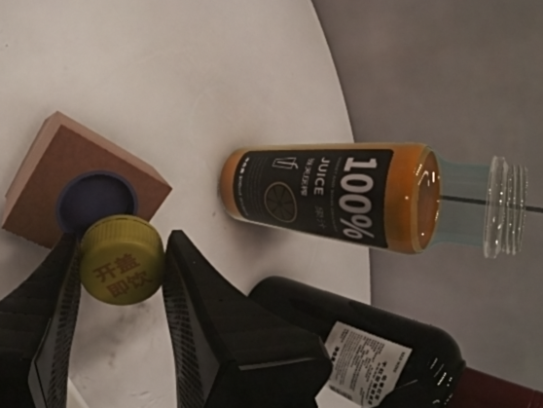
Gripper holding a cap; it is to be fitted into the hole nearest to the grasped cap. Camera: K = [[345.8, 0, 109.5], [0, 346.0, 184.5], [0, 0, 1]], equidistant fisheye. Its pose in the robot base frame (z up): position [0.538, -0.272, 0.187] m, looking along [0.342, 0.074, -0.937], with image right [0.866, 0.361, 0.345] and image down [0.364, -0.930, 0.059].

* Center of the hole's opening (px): [97, 209]
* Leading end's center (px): [121, 250]
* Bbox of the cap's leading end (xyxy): [80, 214, 162, 281]
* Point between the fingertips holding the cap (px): [122, 254]
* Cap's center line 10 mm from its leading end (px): [122, 266]
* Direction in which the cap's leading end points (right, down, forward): [0.02, -0.41, 0.91]
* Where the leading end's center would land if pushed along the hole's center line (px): [110, 222]
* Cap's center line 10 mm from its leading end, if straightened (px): [128, 265]
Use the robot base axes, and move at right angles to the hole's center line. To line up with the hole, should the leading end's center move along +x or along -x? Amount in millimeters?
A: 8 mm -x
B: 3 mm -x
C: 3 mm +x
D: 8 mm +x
A
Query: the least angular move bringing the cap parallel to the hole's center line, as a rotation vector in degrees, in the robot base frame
[-7, 10, 4]
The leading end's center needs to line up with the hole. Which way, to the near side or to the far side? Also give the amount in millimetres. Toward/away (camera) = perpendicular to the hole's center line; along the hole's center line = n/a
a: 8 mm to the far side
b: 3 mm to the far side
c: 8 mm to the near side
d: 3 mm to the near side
c
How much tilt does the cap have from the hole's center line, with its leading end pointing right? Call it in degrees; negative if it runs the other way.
+12.2
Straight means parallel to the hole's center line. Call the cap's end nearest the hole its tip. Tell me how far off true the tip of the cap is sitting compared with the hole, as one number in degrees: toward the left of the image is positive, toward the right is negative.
-12.2°
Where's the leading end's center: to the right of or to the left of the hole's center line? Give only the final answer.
Right
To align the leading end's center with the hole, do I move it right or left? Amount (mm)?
Left, 3 mm
